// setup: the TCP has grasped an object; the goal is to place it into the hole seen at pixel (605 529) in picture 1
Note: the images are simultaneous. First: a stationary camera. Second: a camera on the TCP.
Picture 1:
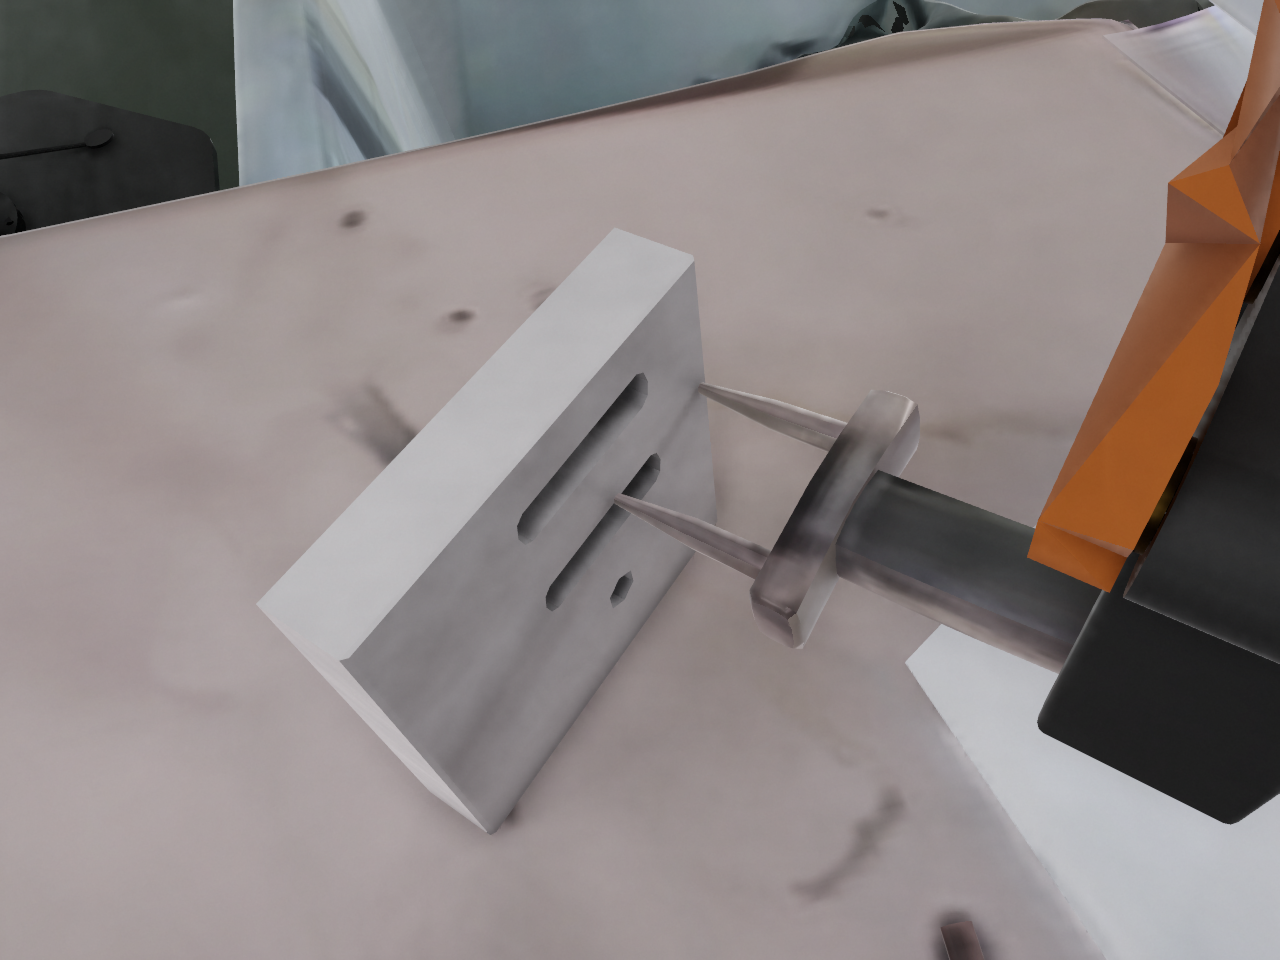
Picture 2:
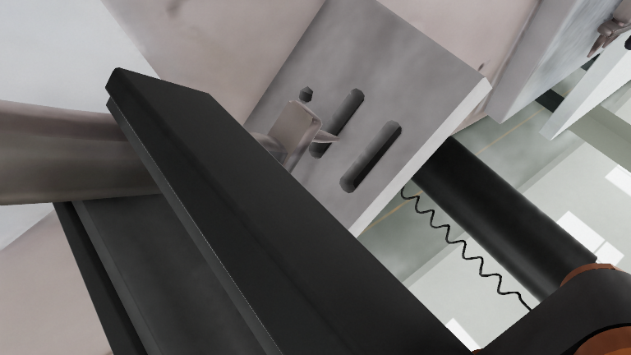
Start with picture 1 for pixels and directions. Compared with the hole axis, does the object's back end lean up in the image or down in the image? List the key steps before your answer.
Leading end at [659, 440]
50 mm back along its center line: [976, 564]
If it were straight, that would be at [972, 583]
The difference has a component of 16.9 px up in the image
At about 7.61 px/mm, that's 16.9 / 7.61 = 2.2 mm
Its back end leans asin(2.2 / 50) = 3° that way, so its leading end points down in the image
So: Up
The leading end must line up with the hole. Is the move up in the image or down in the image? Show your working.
Leading end at [659, 440], hole at [605, 529]
Gap along the axis ≈ 0.3 mm
Pushed straight in, it lands at [657, 439]
Its miss has a component of 103.3 px up in the image
Scale that way ≈ 6.53 px/mm
Offset = 103.3 / 6.53 = 15.8 mm
So: Down
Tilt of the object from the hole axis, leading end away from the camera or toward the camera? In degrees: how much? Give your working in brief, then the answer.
If it were straight, the object would be seen about 66° from end-on
It's seen about 62° from end-on
Its back end leans 66 - 62 = 4° toward the camera, so its leading end points away from the camera
So: Away, 4°
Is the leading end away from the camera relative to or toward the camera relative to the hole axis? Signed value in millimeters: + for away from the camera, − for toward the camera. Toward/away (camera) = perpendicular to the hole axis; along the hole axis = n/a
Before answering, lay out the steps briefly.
Picture 1: leading end at [659, 440], hole at [605, 529]
Picture 2: leading end at [318, 164], hole at [335, 124]
Let g be the gap along the axis, d the offset away from picture 1's camera, and s the offset downward in picture 1
s ≈ -15.8 mm
In picture 1 it looks 1.0 mm out along the axis: 0.91 g + 0.41 d + 0.02 s = 1.0
In picture 2 it looks 1.3 mm out along the axis: 0.52 g + 0.85 d + 0.08 s = 1.3
Solving: g = 0.1 mm, d = 2.9 mm
So: 2.9
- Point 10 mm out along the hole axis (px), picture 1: [660, 557]
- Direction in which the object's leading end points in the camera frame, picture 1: [-0.81, -0.34, 0.47]
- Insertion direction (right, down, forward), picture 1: [-0.82, -0.40, 0.40]
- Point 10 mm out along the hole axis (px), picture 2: [321, 120]
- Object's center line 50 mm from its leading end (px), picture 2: [225, 162]
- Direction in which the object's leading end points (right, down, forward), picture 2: [0.49, -0.02, 0.87]
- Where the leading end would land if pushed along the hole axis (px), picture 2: [319, 164]
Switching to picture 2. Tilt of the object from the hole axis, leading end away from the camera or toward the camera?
Away
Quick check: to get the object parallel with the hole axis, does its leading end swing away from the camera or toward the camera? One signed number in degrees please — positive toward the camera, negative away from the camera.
5
